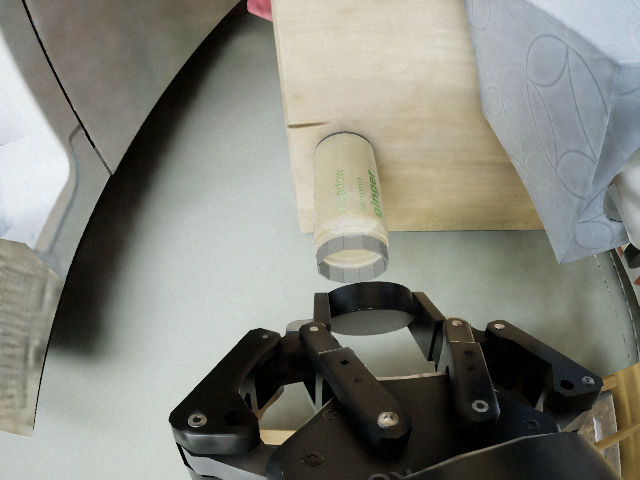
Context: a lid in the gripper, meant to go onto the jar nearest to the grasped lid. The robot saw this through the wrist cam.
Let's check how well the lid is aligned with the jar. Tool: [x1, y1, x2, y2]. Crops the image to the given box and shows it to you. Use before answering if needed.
[300, 200, 450, 350]
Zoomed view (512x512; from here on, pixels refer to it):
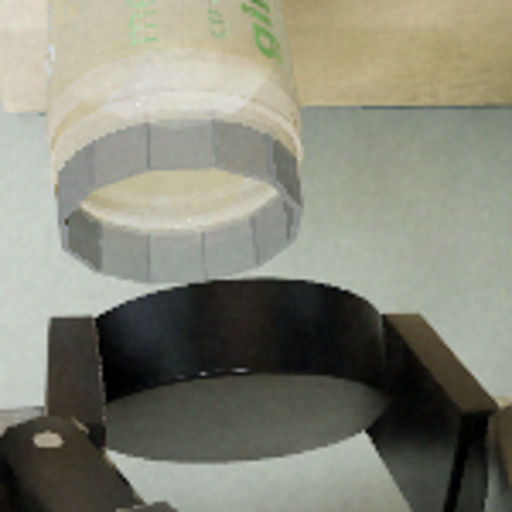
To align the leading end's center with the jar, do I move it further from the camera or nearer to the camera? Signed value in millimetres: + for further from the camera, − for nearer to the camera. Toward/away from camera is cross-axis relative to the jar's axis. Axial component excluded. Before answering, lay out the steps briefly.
Leading end at (230, 340), jar at (180, 230)
Gap along the axis ≈ 22.2 mm
Pushed straight on, it lands at (221, 220)
Its miss has a component of 6.6 px nearer to the camera
Scale that way ≈ 2.86 px/mm
Offset = 6.6 / 2.86 = 2.3 mm
Answer: 2.3
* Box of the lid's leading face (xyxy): [78, 276, 382, 390]
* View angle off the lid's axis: 69°
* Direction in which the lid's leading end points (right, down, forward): [0.00, -0.85, 0.53]
